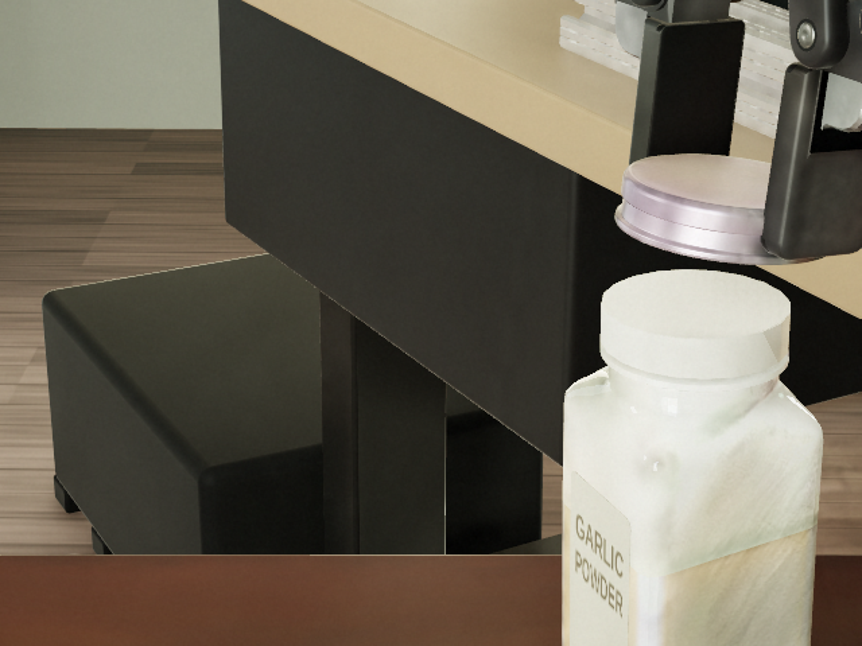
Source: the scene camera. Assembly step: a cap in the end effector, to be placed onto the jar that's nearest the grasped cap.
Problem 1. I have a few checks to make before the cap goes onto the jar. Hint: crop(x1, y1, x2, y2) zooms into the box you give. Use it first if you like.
crop(412, 30, 862, 480)
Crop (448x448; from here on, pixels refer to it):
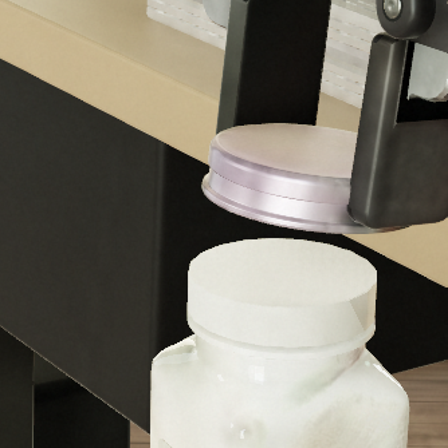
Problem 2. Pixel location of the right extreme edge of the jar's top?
(378, 275)
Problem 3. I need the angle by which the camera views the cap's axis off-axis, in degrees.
74°
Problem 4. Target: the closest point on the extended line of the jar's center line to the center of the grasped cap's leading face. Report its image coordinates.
(285, 195)
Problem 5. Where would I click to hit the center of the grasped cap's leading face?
(311, 201)
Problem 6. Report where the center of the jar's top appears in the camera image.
(282, 271)
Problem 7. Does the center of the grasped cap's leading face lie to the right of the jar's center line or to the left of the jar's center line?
right
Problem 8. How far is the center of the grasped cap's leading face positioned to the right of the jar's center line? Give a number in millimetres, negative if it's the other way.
5.2
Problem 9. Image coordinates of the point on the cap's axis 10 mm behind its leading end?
(317, 153)
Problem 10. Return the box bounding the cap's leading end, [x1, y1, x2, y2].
[201, 171, 422, 235]
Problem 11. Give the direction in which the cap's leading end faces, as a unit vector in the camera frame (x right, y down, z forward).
[-0.08, 0.94, 0.32]
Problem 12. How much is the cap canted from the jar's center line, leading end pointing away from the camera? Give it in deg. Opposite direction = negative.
-4
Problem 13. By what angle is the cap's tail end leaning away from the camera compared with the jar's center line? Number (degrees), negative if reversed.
4
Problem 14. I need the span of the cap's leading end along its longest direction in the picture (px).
222 px
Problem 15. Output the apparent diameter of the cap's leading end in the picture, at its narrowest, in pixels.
59 px
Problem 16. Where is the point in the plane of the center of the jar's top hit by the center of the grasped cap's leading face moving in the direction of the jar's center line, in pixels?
(307, 277)
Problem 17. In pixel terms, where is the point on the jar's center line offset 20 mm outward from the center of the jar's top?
(286, 179)
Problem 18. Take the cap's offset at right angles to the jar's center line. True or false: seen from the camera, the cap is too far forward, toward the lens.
True
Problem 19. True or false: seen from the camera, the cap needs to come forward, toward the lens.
False
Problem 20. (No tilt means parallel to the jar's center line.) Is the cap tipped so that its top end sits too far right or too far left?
right
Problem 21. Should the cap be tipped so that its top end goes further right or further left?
left
